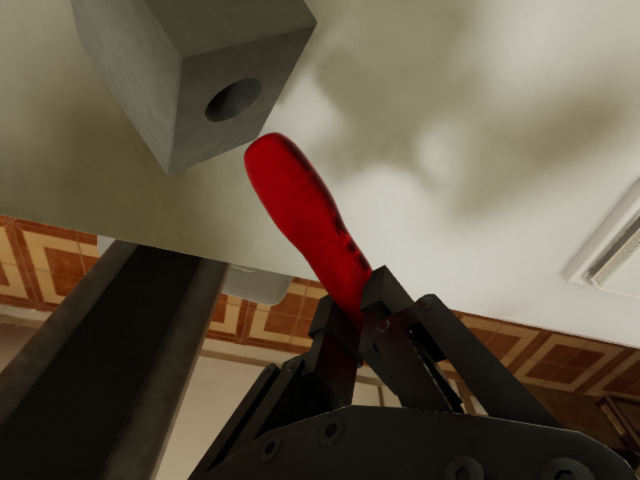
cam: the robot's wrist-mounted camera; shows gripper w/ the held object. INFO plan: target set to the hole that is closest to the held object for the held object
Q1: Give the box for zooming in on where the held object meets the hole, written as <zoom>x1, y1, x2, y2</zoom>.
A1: <zoom>110, 0, 420, 310</zoom>
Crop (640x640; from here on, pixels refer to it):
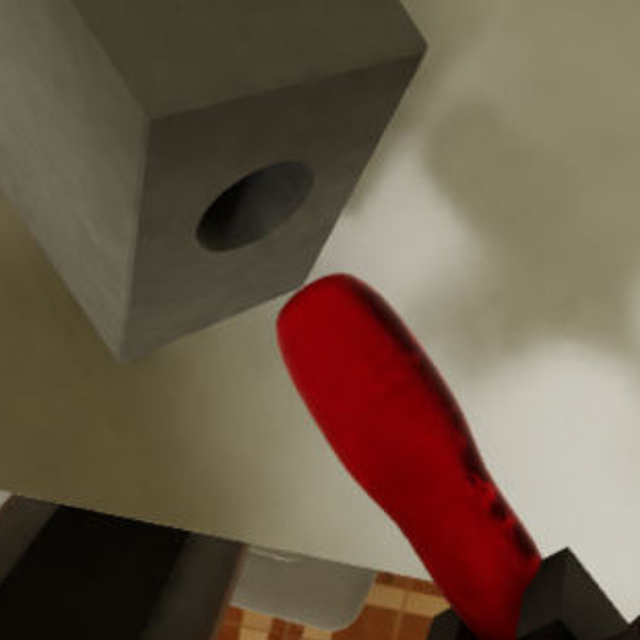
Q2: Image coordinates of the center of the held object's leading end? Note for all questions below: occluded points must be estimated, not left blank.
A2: (307,290)
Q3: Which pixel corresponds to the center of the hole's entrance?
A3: (256,208)
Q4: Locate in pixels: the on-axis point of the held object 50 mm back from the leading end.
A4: (492,573)
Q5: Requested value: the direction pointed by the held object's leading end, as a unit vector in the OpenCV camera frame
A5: [-0.55, -0.84, -0.05]
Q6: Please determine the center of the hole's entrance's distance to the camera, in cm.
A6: 11.8 cm
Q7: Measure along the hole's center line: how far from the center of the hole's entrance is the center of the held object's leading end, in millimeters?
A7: 15.2 mm
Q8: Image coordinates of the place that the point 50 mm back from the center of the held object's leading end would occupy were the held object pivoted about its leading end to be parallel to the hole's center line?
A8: (493,574)
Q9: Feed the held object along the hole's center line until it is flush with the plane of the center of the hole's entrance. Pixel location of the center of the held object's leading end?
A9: (250,202)
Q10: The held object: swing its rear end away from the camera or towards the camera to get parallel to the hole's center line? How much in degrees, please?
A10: Towards, 1°
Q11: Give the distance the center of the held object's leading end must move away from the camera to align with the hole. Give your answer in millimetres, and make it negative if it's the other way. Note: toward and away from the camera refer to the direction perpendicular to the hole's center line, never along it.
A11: +2.7
